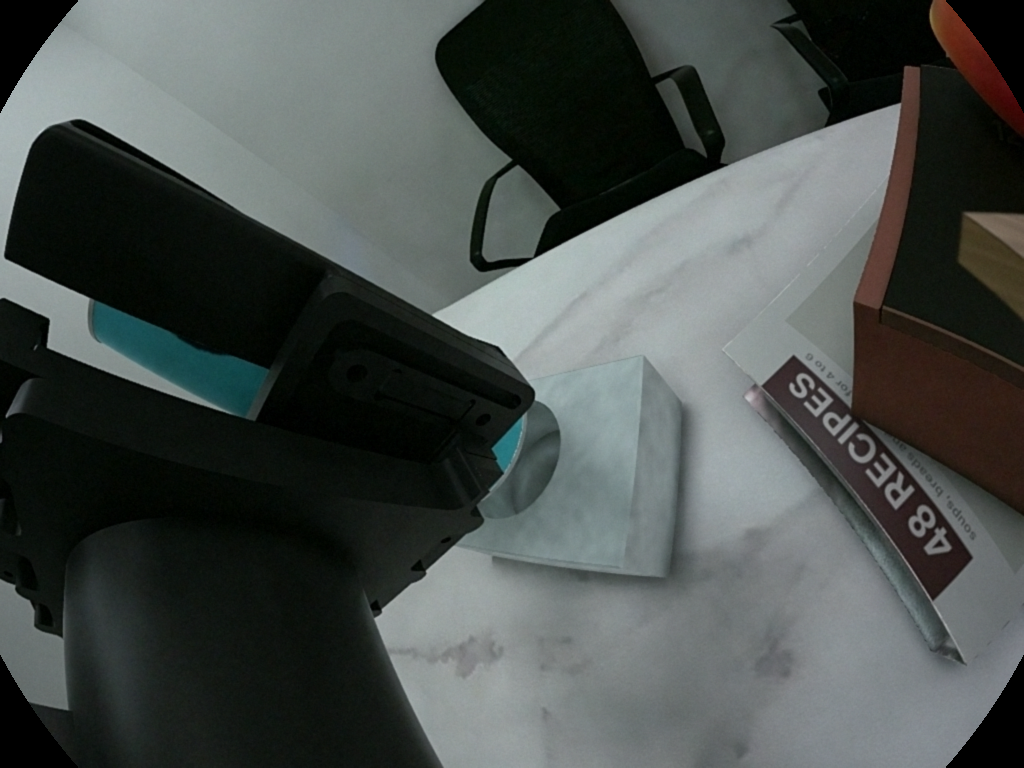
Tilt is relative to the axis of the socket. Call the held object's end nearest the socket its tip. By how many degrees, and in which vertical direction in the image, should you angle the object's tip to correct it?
2° down

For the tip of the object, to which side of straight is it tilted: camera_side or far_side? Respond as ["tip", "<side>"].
["tip", "camera_side"]

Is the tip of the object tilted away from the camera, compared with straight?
No
